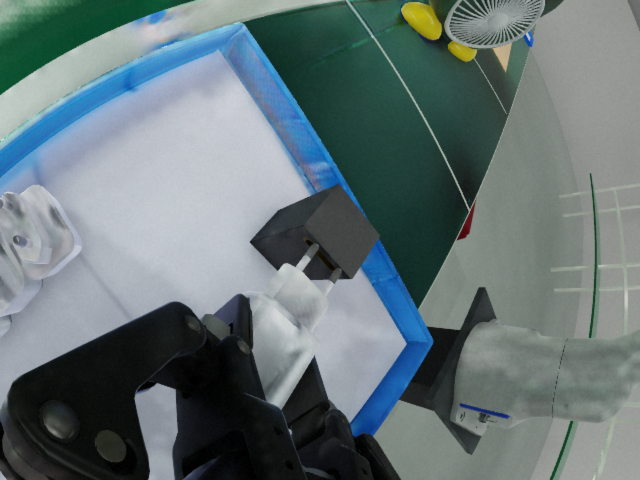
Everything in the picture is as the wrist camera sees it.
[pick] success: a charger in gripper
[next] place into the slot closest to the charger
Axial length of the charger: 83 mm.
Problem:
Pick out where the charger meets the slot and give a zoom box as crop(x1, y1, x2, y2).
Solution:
crop(190, 180, 390, 380)
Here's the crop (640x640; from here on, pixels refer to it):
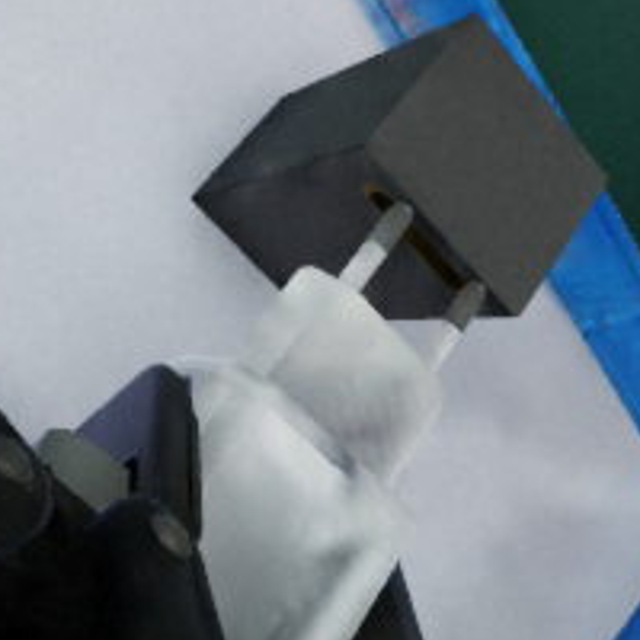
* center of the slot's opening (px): (419, 242)
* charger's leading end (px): (444, 245)
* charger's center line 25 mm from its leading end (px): (358, 368)
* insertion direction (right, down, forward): [0.54, -0.70, 0.47]
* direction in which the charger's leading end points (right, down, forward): [0.53, -0.70, 0.48]
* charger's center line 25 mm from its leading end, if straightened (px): (355, 366)
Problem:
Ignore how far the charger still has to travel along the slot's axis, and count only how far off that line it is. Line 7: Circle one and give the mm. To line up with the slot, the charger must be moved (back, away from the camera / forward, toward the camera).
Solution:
Back, away from the camera, 5.7 mm
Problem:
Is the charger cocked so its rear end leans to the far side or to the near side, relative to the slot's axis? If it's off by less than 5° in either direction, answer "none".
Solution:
none
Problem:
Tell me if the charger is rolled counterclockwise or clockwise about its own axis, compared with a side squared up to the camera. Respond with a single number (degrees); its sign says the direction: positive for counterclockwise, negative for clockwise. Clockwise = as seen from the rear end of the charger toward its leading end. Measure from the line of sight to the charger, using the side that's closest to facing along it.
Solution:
-25
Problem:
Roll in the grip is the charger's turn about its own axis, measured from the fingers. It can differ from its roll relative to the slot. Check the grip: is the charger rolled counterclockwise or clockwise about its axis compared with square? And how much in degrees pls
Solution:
3° counterclockwise
